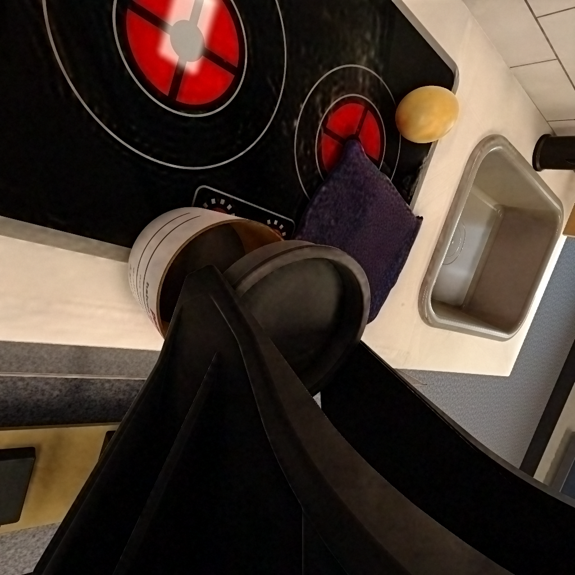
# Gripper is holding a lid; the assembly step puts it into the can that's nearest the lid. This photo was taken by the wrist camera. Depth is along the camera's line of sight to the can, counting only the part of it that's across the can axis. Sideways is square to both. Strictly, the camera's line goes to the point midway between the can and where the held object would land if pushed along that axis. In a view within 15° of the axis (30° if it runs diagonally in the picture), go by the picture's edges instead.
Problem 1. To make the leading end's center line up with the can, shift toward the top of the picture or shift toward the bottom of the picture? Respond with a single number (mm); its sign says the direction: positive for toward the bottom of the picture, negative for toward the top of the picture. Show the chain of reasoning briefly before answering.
Leading end at (275, 321), can at (235, 297)
Gap along the axis ≈ 29.2 mm
Pushed straight in, it lands at (236, 296)
Its miss has a component of 1.3 px toward the top of the picture
Scale that way ≈ 2.44 px/mm
Offset = 1.3 / 2.44 = 0.5 mm
Final answer: 0.5
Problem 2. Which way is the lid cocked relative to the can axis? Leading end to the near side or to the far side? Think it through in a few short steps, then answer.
If it were straight, the lid would be seen about 40° from end-on
It's seen about 46° from end-on
Its tail end leans 46 - 40 = 6° to the far side, so its leading end points to the near side
Final answer: Near side
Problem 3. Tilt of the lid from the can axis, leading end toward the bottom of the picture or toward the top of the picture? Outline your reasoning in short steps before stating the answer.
Leading end at (275, 321)
10 mm back along its center line: (290, 336)
If it were straight, that would be at (291, 331)
The difference has a component of 4.5 px toward the bottom of the picture
At about 3.04 px/mm, that's 4.5 / 3.04 = 1.5 mm
Its tail end leans asin(1.5 / 10) = 9° that way, so its leading end points toward the top of the picture
Final answer: Up
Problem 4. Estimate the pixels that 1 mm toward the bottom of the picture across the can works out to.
2.4
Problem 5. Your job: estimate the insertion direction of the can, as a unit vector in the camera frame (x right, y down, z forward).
[-0.57, -0.28, 0.77]
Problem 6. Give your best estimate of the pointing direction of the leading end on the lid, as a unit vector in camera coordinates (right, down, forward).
[-0.53, -0.44, 0.72]
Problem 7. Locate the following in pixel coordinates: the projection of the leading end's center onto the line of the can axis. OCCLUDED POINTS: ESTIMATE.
(274, 322)
